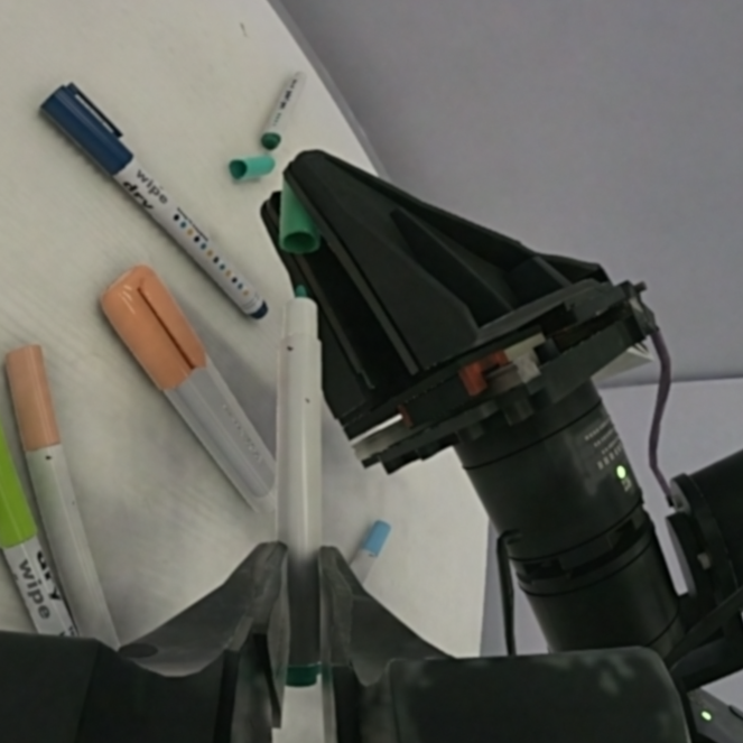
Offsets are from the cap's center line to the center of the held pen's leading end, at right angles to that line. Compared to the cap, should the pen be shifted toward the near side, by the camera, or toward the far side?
Toward the near side, 3 mm.

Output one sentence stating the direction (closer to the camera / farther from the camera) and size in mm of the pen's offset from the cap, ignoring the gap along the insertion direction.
The pen is 3 mm farther from the camera.

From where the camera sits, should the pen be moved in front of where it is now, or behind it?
in front

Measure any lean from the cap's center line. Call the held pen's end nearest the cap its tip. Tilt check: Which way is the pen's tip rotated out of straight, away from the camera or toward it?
The tip is rotated 5° toward the camera.

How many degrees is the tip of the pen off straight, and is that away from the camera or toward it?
5°, toward the camera

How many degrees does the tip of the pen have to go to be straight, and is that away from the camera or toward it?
5°, away from the camera
